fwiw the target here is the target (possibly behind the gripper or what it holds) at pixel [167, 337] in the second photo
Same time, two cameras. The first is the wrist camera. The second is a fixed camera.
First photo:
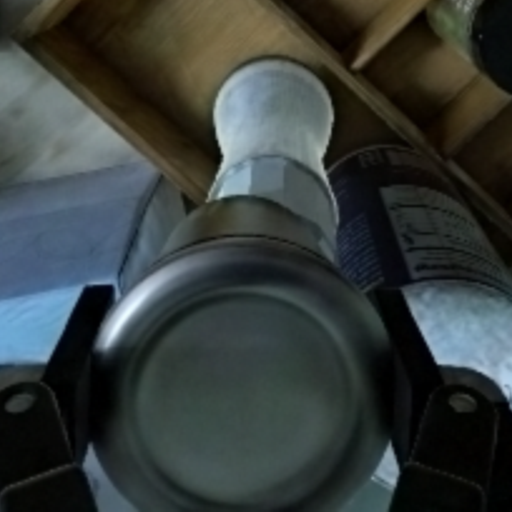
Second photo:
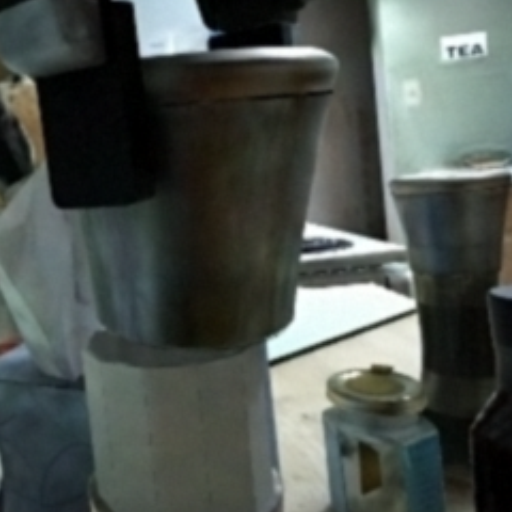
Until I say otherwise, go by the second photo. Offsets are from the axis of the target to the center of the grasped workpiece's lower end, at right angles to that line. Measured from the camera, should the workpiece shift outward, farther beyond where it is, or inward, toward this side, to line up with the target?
Inward
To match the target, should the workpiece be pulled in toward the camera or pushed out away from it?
Pulled in
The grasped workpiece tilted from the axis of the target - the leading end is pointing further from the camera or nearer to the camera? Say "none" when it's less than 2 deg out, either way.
Further
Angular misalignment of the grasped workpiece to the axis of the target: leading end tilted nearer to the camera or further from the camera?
Further
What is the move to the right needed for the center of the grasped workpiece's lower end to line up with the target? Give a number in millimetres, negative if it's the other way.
-6.3
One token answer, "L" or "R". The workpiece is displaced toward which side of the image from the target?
R
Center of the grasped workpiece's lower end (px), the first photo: (242, 274)
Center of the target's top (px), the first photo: (269, 273)
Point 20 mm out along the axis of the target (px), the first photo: (269, 313)
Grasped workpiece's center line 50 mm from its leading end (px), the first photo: (242, 372)
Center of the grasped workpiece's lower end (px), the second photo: (190, 311)
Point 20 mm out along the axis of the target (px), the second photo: (159, 257)
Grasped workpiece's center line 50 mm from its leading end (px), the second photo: (184, 111)
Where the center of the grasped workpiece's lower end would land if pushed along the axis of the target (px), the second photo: (192, 328)
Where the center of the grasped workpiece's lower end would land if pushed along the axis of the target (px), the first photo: (242, 266)
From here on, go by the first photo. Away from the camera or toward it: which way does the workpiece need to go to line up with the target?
away
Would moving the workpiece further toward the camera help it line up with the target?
No
